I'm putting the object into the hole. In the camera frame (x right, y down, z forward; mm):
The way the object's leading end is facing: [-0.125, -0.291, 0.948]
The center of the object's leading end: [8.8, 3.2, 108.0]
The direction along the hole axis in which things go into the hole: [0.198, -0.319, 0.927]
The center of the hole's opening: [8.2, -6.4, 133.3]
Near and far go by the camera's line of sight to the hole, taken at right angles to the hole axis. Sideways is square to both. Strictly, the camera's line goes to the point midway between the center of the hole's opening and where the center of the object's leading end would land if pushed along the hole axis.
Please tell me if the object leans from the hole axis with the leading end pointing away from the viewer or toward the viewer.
Away
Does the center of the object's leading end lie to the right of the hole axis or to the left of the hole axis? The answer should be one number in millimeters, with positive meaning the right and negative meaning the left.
5.9
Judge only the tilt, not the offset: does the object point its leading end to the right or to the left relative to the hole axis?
Left
